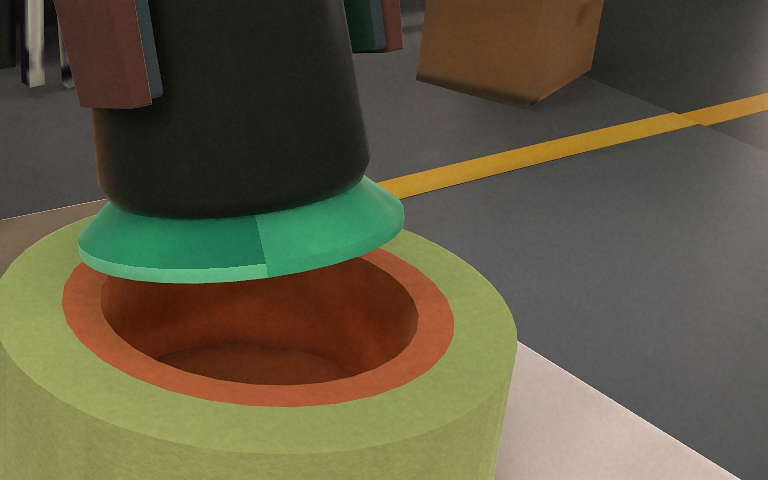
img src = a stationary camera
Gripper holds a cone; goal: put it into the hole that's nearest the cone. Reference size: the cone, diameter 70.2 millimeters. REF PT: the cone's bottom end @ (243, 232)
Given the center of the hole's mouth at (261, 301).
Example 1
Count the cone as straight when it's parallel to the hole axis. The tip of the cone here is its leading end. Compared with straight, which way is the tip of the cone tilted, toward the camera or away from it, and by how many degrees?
Toward the camera, 10°
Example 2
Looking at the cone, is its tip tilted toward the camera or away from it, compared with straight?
toward
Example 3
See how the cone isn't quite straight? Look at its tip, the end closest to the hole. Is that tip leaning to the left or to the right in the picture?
Right
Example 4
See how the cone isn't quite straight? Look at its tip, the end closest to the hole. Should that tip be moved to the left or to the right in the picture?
Left
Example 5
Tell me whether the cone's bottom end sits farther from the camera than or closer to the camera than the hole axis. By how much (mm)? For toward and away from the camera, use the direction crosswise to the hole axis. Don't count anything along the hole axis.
1.2 mm closer
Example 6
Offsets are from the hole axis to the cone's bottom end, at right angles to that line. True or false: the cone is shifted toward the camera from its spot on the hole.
True
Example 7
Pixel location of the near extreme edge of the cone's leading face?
(232, 282)
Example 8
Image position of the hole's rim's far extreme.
(265, 233)
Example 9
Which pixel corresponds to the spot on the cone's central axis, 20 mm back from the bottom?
(233, 142)
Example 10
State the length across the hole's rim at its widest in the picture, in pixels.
319
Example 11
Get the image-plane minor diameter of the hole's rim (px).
150
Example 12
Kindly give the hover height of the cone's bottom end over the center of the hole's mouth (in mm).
17.5
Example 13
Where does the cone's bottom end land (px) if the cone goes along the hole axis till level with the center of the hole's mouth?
(237, 302)
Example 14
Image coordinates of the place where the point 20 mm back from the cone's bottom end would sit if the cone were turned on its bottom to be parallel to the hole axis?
(249, 146)
